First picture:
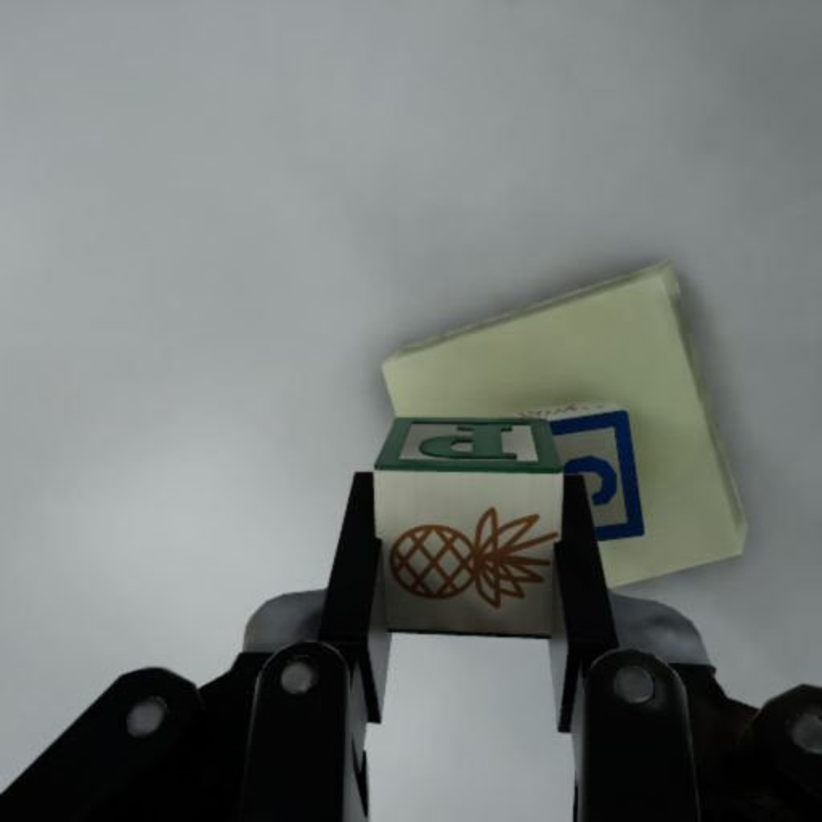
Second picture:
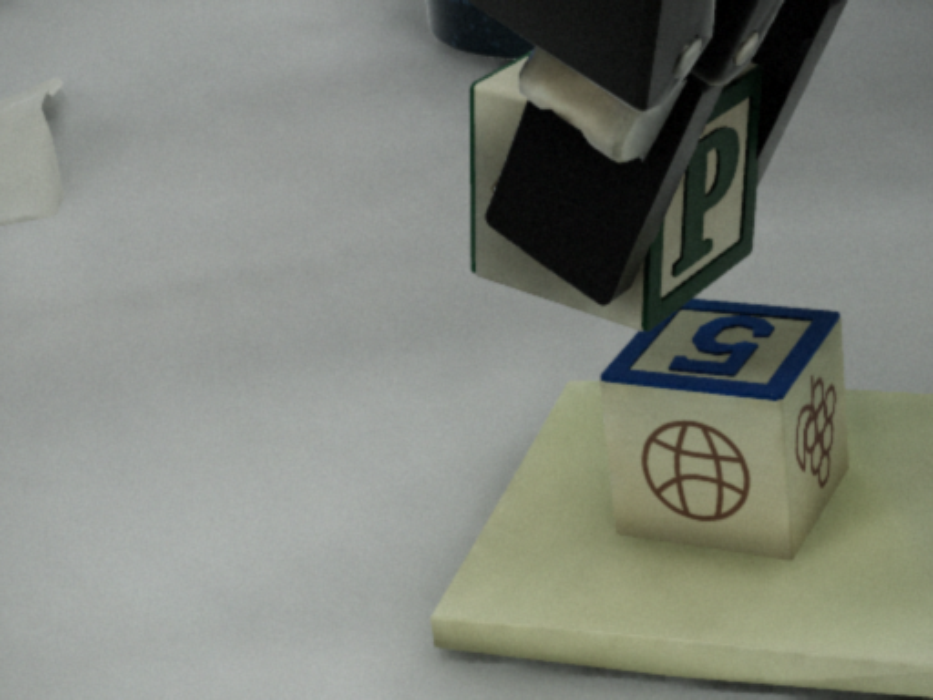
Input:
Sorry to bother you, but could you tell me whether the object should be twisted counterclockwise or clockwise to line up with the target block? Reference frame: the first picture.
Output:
Counterclockwise
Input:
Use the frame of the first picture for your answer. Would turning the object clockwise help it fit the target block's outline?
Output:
No.
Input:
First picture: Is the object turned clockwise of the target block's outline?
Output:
Yes.
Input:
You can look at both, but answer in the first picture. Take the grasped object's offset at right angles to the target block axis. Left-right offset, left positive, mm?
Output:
22.4 mm
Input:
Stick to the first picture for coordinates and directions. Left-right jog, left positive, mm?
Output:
-22.4 mm
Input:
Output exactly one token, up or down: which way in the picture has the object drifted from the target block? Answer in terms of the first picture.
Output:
up
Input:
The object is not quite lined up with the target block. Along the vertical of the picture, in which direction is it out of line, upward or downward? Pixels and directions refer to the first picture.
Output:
Upward
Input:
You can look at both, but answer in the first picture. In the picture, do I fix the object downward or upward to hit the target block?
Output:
Fix it downward in the picture.
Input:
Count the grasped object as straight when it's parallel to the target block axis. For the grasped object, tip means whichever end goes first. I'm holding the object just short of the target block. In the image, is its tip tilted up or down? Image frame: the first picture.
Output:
Up
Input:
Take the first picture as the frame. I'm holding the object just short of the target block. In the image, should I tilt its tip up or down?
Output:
Down
